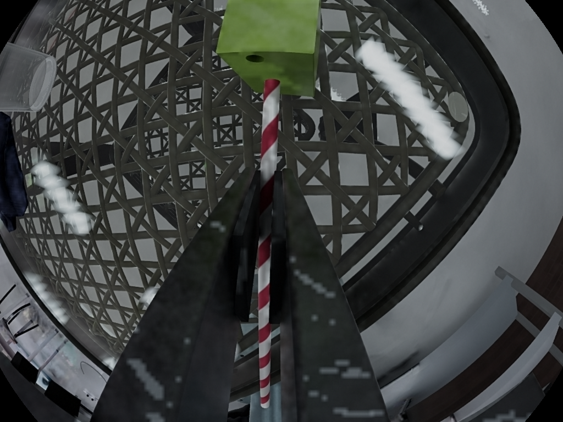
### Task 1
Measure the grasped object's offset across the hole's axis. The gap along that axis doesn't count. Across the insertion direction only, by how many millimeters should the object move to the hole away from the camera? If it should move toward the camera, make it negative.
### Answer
-7.7 mm
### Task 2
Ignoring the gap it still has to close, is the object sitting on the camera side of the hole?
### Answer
No
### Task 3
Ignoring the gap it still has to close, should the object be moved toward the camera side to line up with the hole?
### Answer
Yes
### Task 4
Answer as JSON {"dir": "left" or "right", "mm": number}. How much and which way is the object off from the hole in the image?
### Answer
{"dir": "right", "mm": 8.3}
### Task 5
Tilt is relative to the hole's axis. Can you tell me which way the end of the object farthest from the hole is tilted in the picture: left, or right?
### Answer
Right
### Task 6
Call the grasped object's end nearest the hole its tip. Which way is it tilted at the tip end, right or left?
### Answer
left
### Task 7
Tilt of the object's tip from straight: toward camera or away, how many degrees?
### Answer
Away, 4°
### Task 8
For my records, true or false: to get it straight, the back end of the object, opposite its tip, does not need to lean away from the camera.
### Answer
False
